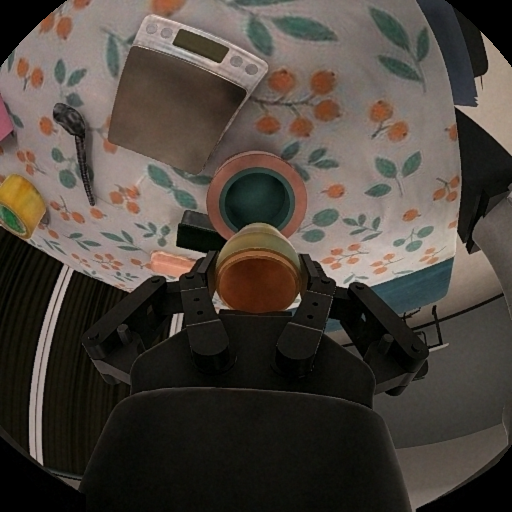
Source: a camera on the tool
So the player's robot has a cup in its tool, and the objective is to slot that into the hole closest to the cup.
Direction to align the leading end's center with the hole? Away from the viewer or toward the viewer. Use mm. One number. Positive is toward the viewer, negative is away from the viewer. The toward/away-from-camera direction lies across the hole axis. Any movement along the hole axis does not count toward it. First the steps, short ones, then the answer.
Leading end at [259, 244], hole at [257, 204]
Gap along the axis ≈ 27.6 mm
Pushed straight in, it lands at [257, 230]
Its miss has a component of 24.8 px away from the viewer
Scale that way ≈ 1.01 px/mm
Offset = 24.8 / 1.01 = 24.6 mm
Final answer: +24.6

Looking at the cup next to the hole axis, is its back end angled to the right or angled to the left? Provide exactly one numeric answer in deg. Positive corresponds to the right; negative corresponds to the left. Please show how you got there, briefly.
Leading end at [259, 244]
50 mm back along its center line: [257, 284]
If it were straight, that would be at [264, 283]
The difference has a component of 7.3 px to the left
At about 1.58 px/mm, that's 7.3 / 1.58 = 4.6 mm
Its back end leans asin(4.6 / 50) = 5° that way, so its leading end points to the right
Final answer: -5

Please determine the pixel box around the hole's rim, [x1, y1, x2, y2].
[224, 172, 289, 234]

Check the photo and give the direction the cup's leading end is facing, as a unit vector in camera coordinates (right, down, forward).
[0.03, -0.54, 0.84]

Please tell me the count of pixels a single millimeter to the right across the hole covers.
1.1
